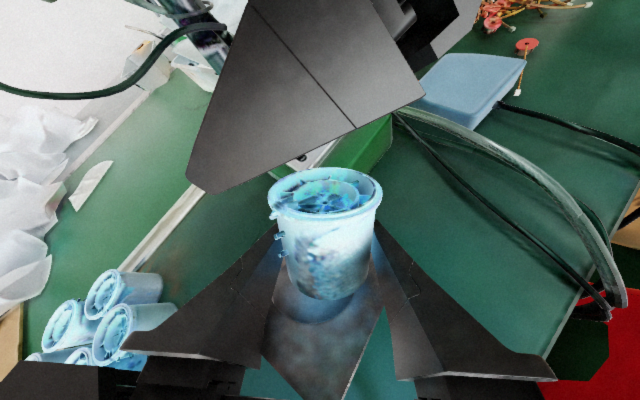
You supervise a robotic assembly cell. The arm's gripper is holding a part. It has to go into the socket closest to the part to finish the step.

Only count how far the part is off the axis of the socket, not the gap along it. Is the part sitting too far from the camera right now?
Yes

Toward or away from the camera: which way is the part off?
Away from the camera

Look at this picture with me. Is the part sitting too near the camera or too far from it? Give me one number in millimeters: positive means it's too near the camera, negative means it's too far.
-4.4 mm

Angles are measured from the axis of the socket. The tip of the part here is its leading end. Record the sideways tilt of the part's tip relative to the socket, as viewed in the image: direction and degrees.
Right, 2°

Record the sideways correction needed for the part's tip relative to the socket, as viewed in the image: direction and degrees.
Left, 2°

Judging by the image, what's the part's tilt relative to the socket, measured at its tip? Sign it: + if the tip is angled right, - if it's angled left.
2°

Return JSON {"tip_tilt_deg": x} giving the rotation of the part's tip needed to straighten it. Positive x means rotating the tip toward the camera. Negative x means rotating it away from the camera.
{"tip_tilt_deg": -11}

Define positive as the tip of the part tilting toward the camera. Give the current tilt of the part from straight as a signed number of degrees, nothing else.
11

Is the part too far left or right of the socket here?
right

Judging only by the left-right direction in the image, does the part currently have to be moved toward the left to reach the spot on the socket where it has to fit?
Yes

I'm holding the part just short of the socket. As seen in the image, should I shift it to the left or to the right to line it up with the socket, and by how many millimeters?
To the left, 10.0 mm
